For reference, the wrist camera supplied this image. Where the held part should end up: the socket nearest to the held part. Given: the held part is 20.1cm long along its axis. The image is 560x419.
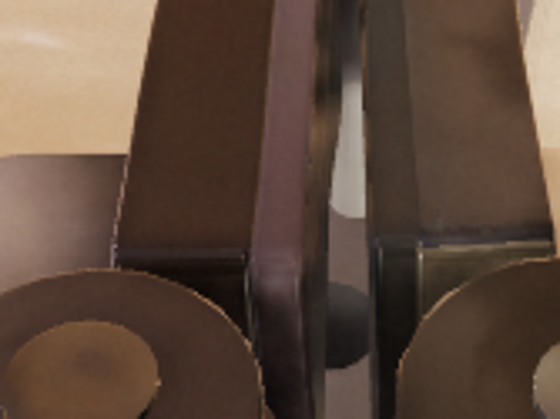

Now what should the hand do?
Swing the held part's back end 3 degrees away from the camera, pivoting on its leading end. Shift the held part 2.8 mm left. Then push it straight in.
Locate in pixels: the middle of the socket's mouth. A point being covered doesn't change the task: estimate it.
(329, 324)
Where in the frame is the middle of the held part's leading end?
(356, 194)
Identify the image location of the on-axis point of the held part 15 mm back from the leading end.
(351, 82)
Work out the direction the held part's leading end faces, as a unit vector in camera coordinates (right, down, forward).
[0.02, 0.61, 0.79]
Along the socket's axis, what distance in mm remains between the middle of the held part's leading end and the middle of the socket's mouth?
19.6 mm
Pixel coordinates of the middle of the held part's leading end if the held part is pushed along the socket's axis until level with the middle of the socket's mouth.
(362, 323)
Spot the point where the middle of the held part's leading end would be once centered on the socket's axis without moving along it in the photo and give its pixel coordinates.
(319, 196)
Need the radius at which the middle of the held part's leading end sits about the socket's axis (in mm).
2.8 mm
